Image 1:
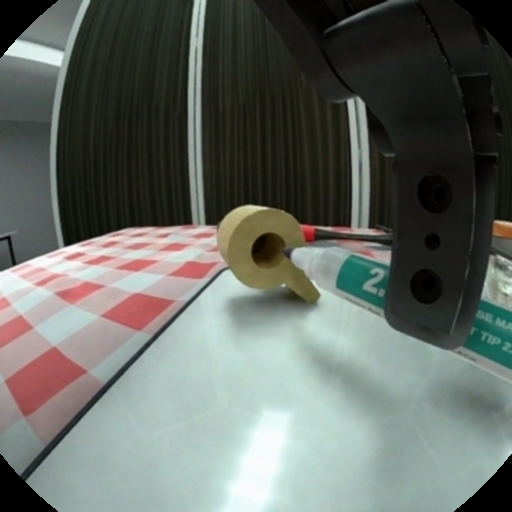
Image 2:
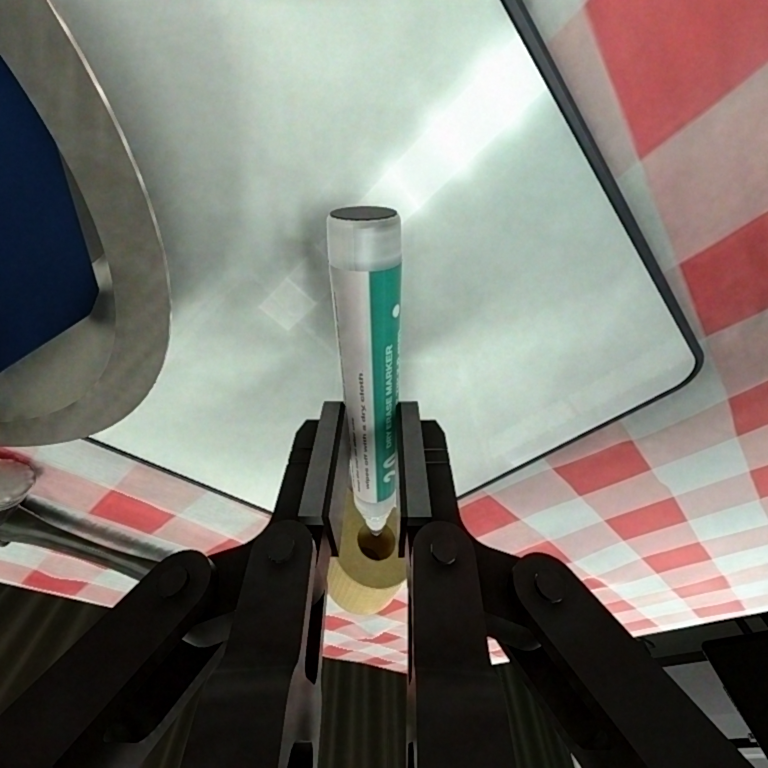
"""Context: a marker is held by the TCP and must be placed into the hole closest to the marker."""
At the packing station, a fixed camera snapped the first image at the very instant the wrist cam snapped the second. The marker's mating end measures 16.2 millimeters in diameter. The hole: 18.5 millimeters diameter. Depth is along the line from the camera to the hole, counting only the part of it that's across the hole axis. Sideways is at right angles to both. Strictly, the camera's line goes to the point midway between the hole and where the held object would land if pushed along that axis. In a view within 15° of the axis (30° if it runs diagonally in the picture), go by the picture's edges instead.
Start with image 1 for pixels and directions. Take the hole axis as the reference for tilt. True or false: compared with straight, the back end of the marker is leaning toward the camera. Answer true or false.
false
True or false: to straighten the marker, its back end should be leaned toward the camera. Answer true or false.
true
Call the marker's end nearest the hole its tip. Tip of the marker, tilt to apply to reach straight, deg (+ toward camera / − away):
-12.9°
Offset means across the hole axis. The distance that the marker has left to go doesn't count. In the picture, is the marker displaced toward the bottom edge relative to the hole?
No
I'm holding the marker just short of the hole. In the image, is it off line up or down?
up
